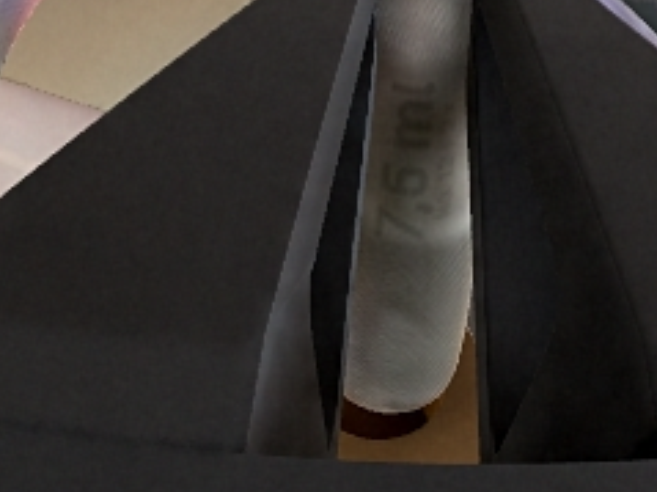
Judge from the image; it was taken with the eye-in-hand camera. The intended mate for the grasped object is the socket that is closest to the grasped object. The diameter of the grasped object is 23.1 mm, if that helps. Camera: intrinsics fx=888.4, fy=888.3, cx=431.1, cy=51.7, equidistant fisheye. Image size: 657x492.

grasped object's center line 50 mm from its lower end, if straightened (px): (409,174)
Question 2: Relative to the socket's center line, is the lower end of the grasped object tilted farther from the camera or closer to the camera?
closer
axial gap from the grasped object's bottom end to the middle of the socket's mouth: 5.0 mm
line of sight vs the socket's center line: 29°
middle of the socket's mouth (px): (377,378)
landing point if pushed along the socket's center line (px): (388,382)
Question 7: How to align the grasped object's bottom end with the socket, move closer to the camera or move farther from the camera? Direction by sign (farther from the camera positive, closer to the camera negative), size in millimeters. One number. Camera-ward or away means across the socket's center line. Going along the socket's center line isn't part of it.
0.5
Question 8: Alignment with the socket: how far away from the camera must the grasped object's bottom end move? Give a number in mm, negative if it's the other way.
0.5
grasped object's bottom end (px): (389,368)
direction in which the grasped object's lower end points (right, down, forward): [-0.09, 0.85, 0.53]
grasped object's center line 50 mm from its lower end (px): (410,139)
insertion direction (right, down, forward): [-0.09, 0.77, 0.64]
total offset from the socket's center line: 2.0 mm
